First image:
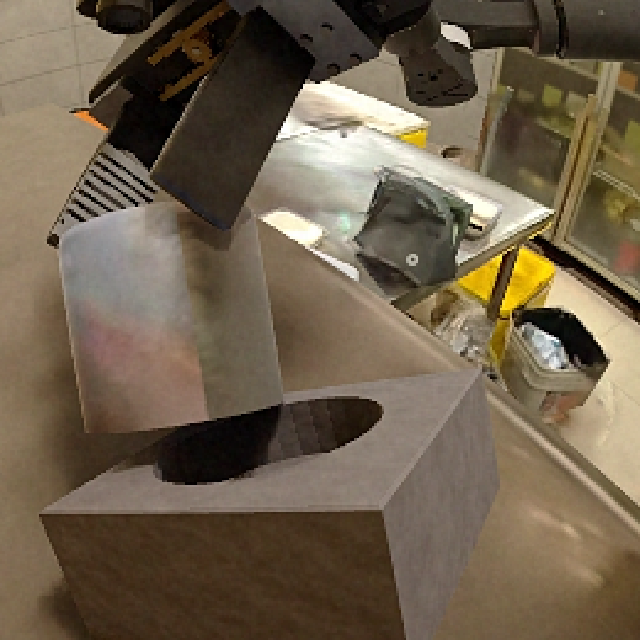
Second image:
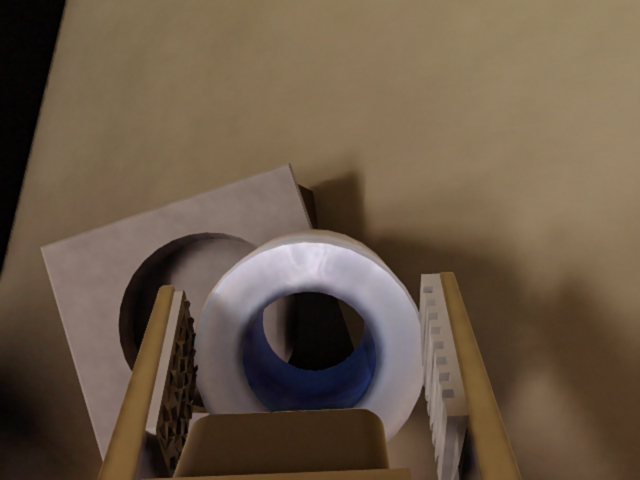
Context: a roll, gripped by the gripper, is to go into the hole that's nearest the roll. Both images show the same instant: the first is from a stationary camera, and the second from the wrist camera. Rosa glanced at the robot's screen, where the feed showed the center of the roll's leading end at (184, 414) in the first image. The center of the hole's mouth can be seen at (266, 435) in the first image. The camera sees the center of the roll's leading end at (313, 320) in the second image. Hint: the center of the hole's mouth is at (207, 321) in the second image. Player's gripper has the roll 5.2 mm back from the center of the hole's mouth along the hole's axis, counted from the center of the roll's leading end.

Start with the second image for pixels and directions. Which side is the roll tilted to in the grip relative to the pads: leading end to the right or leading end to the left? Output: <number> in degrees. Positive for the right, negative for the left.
-1
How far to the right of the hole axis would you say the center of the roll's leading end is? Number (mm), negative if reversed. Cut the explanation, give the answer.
33.5
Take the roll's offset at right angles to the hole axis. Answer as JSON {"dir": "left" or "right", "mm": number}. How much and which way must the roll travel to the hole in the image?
{"dir": "left", "mm": 33.5}
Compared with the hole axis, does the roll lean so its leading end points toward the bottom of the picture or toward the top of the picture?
up
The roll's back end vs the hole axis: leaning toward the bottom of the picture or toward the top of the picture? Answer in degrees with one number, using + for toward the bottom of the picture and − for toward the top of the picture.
10
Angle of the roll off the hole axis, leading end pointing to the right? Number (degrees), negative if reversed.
-1
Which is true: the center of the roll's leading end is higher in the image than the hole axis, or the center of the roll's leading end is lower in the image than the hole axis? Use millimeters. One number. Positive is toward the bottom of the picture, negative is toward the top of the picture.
-0.3
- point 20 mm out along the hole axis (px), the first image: (243, 354)
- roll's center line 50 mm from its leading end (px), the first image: (157, 239)
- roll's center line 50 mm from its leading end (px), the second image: (309, 355)
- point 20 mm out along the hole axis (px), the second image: (195, 320)
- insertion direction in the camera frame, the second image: [0.02, 0.12, 0.99]
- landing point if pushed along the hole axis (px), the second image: (314, 320)
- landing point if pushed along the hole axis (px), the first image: (190, 431)
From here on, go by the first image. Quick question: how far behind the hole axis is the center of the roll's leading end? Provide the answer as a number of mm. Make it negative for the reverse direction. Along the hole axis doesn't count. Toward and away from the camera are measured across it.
27.9
